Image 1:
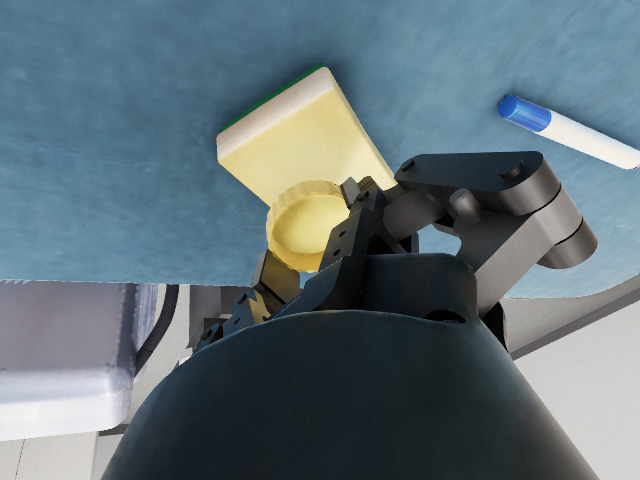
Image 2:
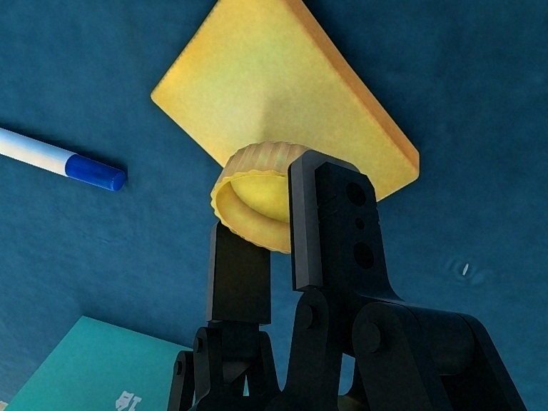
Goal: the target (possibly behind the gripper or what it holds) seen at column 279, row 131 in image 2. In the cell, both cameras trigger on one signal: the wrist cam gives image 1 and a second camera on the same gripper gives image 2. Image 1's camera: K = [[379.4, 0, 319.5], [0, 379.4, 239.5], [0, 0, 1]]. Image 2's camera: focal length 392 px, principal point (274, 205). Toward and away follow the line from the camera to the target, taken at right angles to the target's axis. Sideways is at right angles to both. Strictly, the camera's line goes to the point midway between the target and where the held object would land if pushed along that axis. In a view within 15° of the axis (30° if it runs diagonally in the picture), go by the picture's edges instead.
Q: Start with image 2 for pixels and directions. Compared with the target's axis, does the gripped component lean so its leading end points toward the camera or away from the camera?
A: Toward
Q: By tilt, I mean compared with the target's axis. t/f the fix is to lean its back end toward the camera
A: true
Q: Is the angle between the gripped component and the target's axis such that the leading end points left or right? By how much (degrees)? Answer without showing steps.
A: 10° left
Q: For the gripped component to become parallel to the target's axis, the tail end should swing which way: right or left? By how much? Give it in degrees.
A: 10° left
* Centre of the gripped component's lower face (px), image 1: (311, 219)
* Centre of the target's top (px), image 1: (320, 185)
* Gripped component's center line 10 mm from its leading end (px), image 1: (315, 230)
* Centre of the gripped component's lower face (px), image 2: (288, 185)
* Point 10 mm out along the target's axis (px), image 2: (272, 142)
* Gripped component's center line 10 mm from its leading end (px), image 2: (282, 208)
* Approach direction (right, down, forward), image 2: [0.28, -0.56, 0.78]
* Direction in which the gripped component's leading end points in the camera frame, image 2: [0.23, -0.79, 0.56]
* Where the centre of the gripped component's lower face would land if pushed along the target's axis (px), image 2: (307, 147)
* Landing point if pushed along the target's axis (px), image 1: (302, 177)
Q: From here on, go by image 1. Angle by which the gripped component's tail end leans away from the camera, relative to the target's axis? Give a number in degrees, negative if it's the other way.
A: -18
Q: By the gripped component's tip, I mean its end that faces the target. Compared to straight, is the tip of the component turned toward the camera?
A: No
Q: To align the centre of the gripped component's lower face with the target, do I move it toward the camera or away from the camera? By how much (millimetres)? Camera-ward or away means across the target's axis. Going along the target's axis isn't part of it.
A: 10 mm away
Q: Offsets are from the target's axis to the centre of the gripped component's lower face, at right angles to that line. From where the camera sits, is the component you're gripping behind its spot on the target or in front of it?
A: In front
